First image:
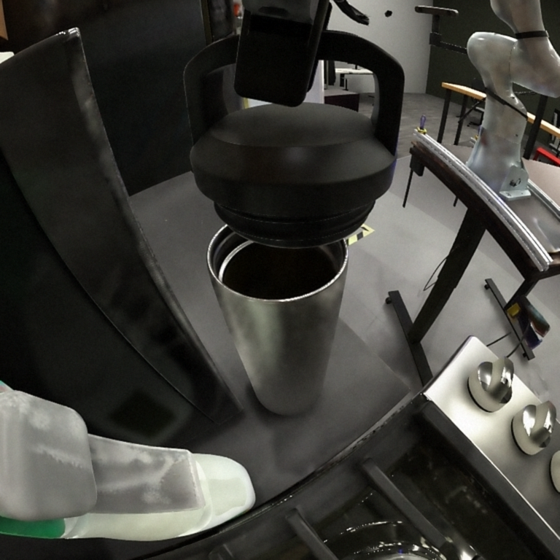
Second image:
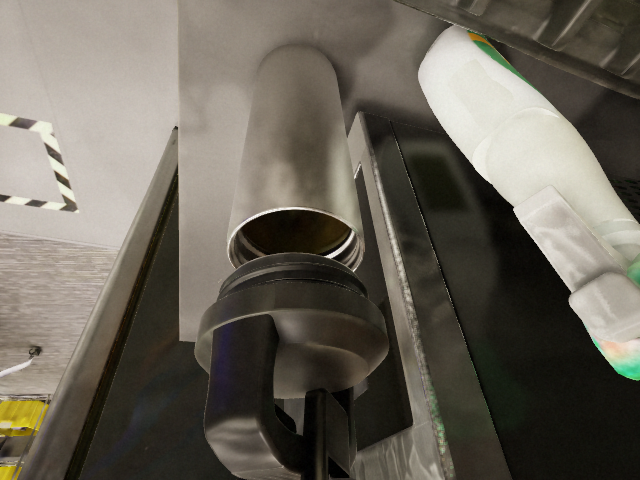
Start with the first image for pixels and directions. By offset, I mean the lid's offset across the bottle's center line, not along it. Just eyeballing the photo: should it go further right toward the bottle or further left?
It should go further left.

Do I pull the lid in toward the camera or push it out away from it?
Push it out away from the camera, 7.2 mm.
